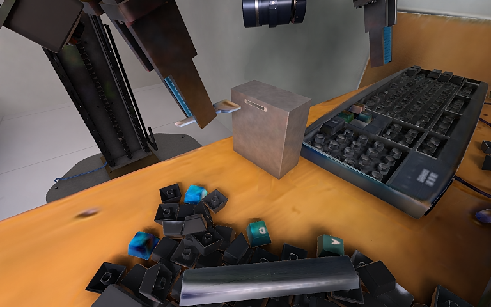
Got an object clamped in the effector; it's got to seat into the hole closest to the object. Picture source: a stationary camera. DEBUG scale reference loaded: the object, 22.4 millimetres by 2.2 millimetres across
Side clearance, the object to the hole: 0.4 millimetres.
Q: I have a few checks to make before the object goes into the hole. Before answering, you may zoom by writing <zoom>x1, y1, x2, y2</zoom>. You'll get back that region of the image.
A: <zoom>140, 30, 280, 170</zoom>
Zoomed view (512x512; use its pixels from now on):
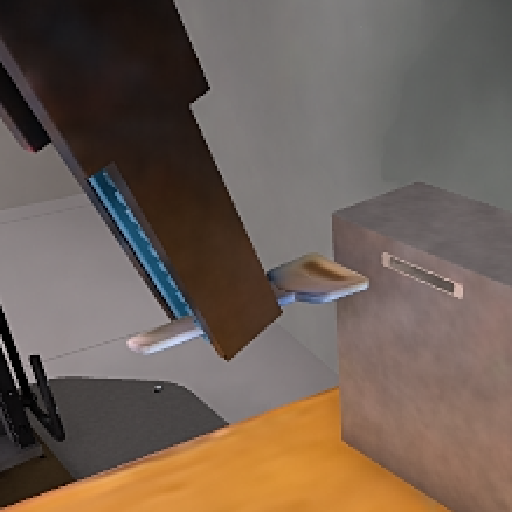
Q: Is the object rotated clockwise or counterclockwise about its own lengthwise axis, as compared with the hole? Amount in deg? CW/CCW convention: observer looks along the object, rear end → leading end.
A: Counterclockwise, 0.1 degrees
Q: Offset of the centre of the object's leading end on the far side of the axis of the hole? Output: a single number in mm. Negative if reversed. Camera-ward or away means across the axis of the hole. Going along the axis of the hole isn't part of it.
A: +5.6
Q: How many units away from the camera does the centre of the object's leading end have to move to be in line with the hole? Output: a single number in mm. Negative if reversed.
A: -5.6
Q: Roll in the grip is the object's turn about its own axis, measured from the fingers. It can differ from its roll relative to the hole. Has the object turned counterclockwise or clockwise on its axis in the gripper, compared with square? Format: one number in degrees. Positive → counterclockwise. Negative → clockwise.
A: -0.2
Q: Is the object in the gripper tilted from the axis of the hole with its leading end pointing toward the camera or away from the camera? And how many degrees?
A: Away, 2.0 degrees
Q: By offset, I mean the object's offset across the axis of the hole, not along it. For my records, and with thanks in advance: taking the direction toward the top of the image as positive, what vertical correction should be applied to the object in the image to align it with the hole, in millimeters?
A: -9.6 mm
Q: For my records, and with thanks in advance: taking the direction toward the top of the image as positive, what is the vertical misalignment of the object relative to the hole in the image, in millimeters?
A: +9.6 mm
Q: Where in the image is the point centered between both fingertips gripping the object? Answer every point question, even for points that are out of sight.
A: (226, 317)
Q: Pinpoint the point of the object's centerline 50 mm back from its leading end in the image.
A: (172, 332)
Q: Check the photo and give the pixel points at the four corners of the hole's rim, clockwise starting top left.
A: (389, 255), (454, 283), (454, 294), (389, 266)
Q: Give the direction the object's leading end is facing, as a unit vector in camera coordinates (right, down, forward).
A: [0.69, -0.42, 0.59]
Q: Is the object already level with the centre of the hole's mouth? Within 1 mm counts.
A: No
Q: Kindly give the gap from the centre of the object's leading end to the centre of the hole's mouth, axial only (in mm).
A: 18.6 mm
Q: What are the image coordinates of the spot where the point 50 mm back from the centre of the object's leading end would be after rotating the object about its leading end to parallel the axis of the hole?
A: (172, 339)
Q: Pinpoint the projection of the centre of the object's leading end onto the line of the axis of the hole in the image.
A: (370, 298)
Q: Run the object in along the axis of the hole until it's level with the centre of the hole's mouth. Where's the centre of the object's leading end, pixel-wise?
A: (393, 246)
